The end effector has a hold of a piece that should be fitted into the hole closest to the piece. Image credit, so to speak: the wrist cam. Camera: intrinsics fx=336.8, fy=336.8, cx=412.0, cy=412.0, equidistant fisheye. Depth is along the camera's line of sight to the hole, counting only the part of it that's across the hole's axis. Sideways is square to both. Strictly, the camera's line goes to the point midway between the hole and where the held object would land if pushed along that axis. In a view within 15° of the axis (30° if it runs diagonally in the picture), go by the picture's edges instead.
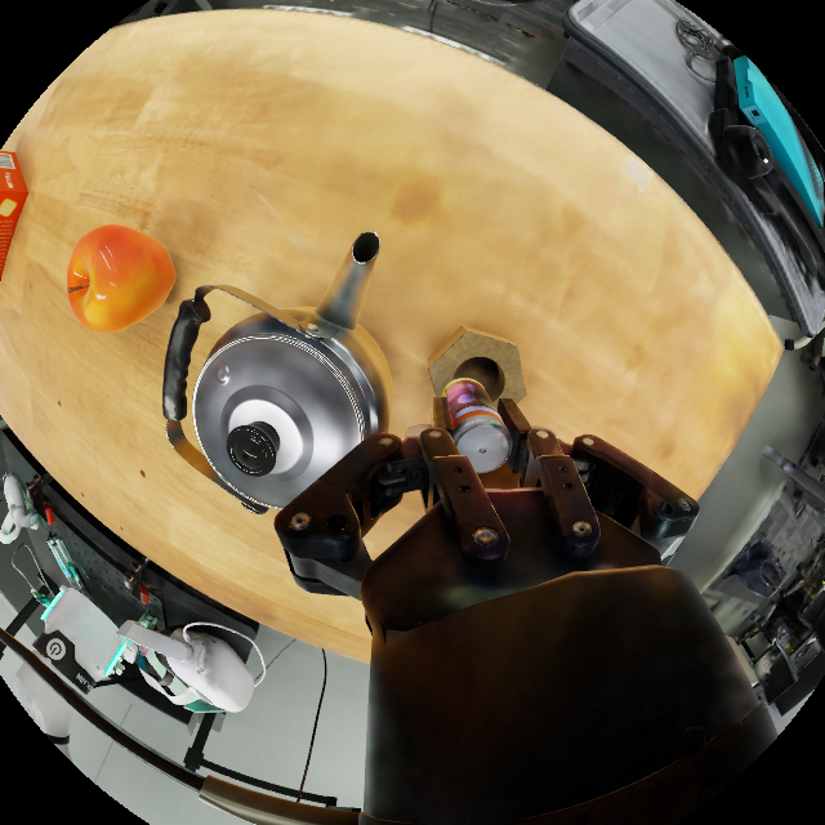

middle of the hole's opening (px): (479, 382)
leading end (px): (463, 398)
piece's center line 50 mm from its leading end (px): (476, 444)
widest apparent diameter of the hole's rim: 52 px
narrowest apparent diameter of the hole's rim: 49 px
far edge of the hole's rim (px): (489, 404)
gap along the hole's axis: 2.1 mm
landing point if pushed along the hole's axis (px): (463, 397)
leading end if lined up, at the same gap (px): (479, 383)
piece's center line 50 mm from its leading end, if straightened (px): (476, 434)
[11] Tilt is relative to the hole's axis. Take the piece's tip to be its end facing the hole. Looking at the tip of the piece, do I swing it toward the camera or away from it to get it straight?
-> Away
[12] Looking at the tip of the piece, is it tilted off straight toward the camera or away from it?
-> Toward
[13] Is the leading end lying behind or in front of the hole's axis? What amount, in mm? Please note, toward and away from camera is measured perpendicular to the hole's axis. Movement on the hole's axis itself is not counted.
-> behind, 4.5 mm
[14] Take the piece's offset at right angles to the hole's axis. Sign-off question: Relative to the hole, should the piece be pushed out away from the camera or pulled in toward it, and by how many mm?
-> In toward the camera, 4.5 mm
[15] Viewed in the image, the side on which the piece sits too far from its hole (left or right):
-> Left
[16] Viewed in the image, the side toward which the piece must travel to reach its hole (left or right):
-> Right
